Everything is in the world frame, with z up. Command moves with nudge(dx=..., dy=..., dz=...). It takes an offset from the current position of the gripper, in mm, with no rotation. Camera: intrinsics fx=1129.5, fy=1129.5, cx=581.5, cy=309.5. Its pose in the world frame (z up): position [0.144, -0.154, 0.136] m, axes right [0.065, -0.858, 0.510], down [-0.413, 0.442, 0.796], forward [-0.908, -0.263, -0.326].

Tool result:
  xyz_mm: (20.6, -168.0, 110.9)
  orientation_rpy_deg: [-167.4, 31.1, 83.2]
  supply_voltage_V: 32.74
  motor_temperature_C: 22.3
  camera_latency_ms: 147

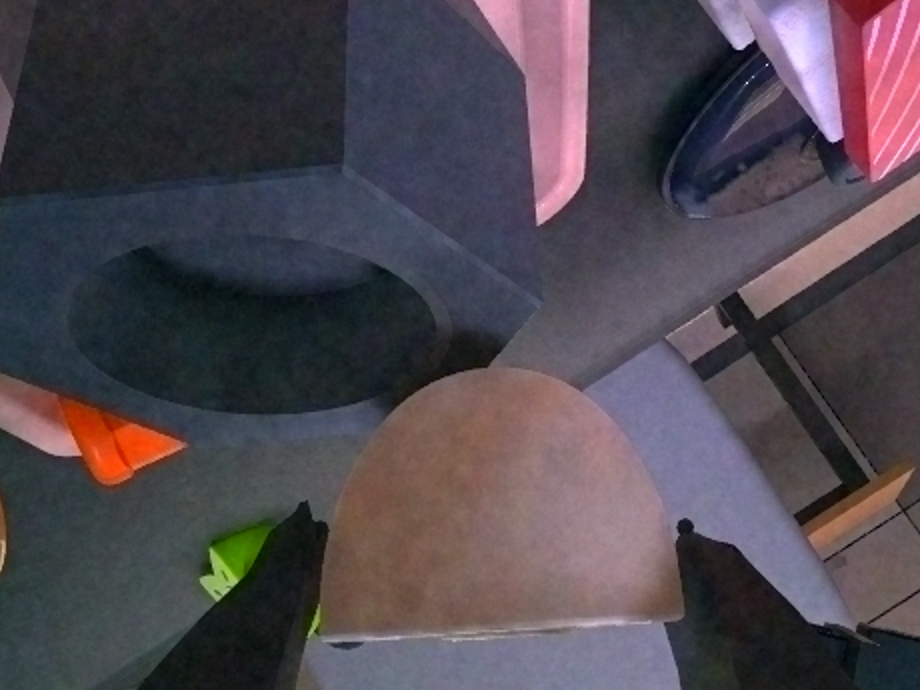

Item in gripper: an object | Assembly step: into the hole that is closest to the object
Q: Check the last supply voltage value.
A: 32.74 V
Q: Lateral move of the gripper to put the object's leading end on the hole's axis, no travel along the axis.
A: nudge(dx=4.8, dy=22.9, dz=-11.9)
